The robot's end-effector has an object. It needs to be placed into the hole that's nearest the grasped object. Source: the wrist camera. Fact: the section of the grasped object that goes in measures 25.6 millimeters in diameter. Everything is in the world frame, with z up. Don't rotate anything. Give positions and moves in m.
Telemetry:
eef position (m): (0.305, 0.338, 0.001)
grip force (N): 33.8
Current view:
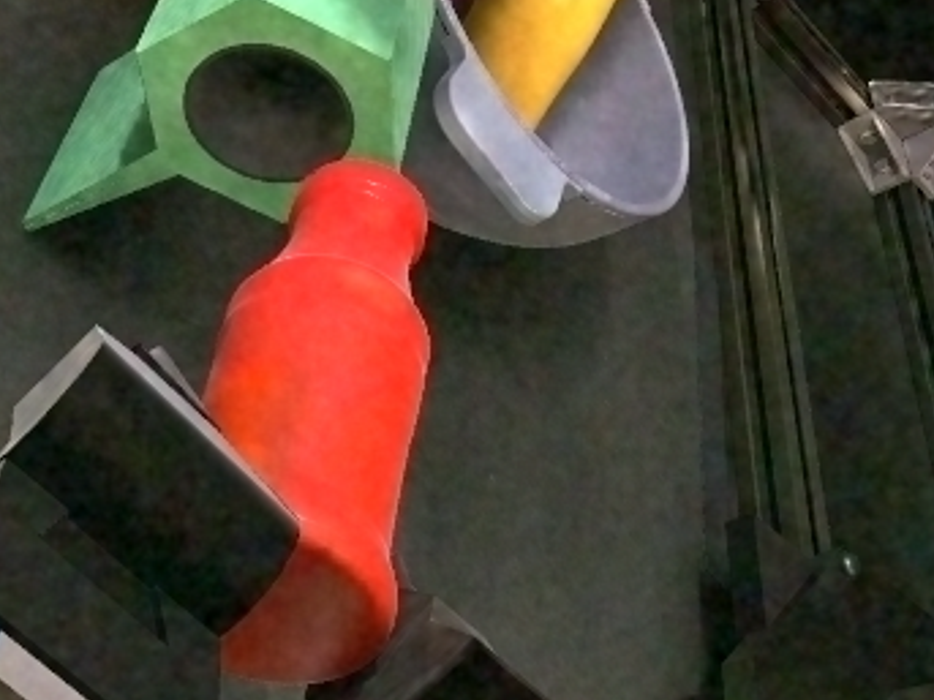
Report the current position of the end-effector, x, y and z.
(0.305, 0.338, 0.001)
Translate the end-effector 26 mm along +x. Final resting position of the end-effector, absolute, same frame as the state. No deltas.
(0.331, 0.338, 0.001)
